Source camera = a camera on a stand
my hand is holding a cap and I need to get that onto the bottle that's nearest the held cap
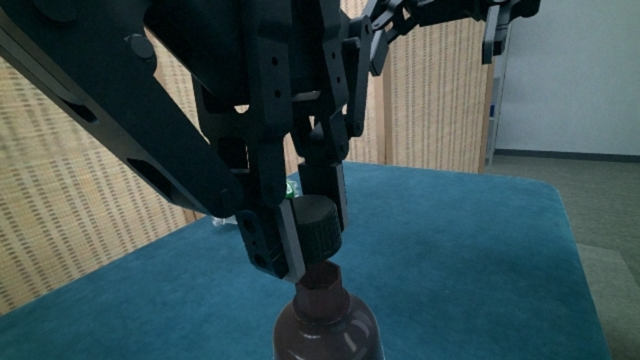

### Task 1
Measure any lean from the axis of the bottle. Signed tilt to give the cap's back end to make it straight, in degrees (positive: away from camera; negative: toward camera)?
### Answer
+2°
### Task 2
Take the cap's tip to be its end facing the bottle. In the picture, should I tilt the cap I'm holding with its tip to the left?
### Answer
Yes
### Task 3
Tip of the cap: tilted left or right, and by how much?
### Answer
Right by 4°
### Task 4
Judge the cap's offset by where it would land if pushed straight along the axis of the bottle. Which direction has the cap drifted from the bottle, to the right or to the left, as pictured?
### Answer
It has drifted to the left.
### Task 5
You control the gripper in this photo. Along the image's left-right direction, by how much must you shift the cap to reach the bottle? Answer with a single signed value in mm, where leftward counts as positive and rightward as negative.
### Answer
-1.8 mm
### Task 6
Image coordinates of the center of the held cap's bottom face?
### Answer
(310, 243)
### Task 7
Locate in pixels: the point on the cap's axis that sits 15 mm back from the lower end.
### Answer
(304, 216)
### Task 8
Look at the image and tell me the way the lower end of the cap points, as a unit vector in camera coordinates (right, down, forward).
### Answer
[0.16, 0.91, 0.38]
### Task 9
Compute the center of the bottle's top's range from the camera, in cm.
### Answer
14.3 cm
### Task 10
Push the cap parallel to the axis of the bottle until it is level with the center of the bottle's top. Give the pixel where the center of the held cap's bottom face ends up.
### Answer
(314, 276)
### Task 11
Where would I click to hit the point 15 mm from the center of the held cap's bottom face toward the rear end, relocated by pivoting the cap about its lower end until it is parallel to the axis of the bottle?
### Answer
(307, 215)
